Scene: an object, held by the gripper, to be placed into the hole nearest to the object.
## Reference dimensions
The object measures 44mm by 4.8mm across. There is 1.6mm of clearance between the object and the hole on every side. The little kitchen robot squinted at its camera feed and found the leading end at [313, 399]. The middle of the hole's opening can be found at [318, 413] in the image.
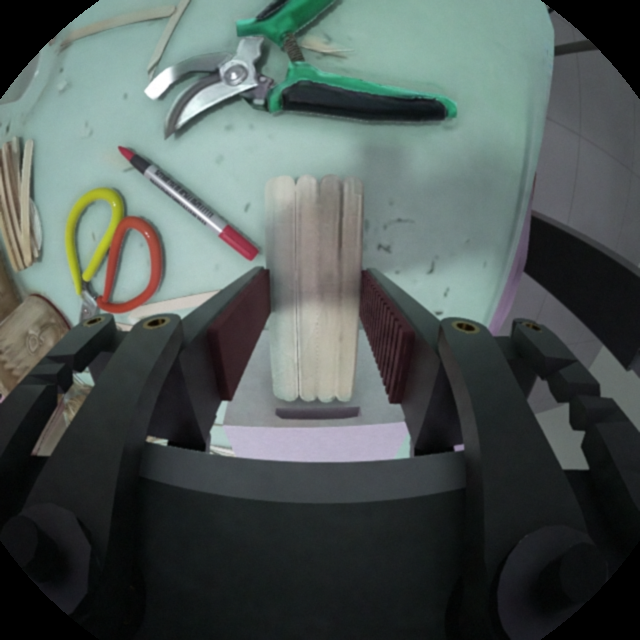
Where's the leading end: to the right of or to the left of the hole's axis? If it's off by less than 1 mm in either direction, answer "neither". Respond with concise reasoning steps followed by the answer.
Leading end at [313, 399], hole at [318, 413]
Gap along the axis ≈ 3.2 mm
Pushed straight in, it lands at [313, 403]
Its miss has a component of 5.3 px to the left
Scale that way ≈ 1.81 px/mm
Offset = 5.3 / 1.81 = 2.9 mm
Final answer: Left

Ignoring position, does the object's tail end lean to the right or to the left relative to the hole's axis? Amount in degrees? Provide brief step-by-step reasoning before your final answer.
Leading end at [313, 399]
50 mm back along its center line: [313, 313]
If it were straight, that would be at [315, 326]
The difference has a component of 3.1 px to the left
At about 2.21 px/mm, that's 3.1 / 2.21 = 1.4 mm
Its tail end leans asin(1.4 / 50) = 2° that way, so its leading end points to the right
Final answer: Left, 2 degrees

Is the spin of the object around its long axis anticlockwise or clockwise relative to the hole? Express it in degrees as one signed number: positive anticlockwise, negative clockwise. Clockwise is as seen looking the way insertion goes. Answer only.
-3

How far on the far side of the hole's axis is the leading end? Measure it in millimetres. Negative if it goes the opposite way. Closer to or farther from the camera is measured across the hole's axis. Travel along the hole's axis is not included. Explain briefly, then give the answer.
Leading end at [313, 399], hole at [318, 413]
Gap along the axis ≈ 3.2 mm
Pushed straight in, it lands at [313, 403]
Its miss has a component of 10.2 px further from the camera
Scale that way ≈ 1.43 px/mm
Offset = 10.2 / 1.43 = 7.1 mm
Final answer: +7.1

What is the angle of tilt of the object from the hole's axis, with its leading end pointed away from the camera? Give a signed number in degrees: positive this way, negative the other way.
-16

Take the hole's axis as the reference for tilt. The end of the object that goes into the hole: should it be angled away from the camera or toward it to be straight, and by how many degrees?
Away from the camera, 16°
